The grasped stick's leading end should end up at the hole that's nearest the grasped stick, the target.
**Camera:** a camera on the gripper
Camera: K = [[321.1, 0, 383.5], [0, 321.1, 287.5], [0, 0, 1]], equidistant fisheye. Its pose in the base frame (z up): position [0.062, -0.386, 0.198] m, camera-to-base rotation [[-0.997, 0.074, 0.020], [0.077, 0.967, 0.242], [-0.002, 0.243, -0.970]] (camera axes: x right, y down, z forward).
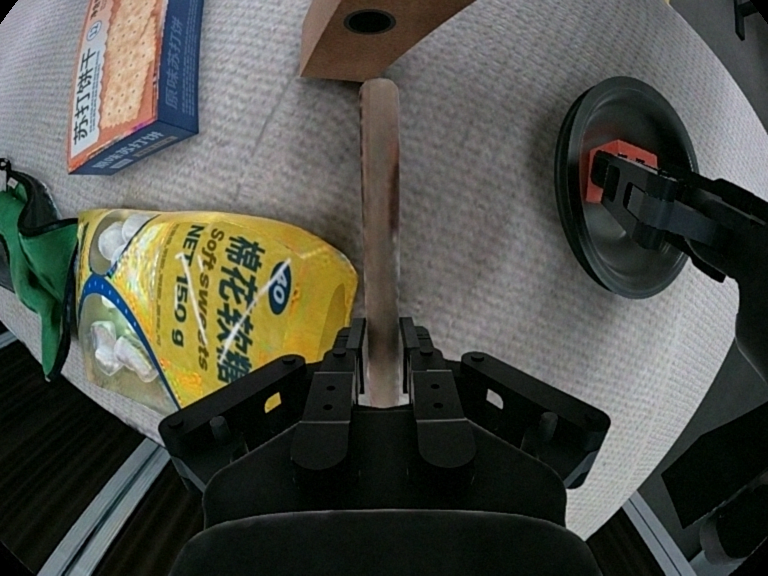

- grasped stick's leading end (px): (378, 82)
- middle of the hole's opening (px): (369, 22)
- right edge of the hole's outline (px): (390, 22)
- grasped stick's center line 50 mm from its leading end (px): (380, 195)
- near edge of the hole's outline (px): (369, 11)
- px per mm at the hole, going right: 2.4
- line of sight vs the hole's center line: 57°
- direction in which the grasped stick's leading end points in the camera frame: [-0.01, -0.93, -0.36]
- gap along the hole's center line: 26.4 mm
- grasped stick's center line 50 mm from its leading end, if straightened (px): (379, 195)
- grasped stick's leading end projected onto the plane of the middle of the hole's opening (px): (378, 31)
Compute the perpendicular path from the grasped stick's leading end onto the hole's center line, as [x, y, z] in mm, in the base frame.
[3.4, -0.2, 8.3]
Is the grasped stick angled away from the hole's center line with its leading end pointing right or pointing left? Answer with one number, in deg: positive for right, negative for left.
0
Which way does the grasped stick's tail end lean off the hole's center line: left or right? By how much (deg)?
0°
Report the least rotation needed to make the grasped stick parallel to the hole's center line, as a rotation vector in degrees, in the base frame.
[7, 0, 0]
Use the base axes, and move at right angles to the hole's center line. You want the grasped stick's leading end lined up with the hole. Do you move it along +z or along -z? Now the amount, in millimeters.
+z, 8.3 mm
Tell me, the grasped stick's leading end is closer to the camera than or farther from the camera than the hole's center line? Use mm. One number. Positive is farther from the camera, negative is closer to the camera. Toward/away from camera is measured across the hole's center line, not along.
8.2
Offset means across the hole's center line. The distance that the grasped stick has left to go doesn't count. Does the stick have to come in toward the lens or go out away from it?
in
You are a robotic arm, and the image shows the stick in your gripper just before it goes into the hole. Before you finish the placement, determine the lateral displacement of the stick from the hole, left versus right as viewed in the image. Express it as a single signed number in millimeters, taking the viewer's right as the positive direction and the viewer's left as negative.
+3.6 mm
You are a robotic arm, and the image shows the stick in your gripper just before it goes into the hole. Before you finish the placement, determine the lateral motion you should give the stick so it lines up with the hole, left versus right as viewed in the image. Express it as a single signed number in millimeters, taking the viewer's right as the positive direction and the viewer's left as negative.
-3.6 mm
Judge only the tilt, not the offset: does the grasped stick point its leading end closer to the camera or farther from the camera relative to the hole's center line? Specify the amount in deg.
closer, 7°
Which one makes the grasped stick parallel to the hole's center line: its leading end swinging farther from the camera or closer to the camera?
farther
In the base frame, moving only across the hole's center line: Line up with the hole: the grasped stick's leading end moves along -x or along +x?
+x
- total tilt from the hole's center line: 7°
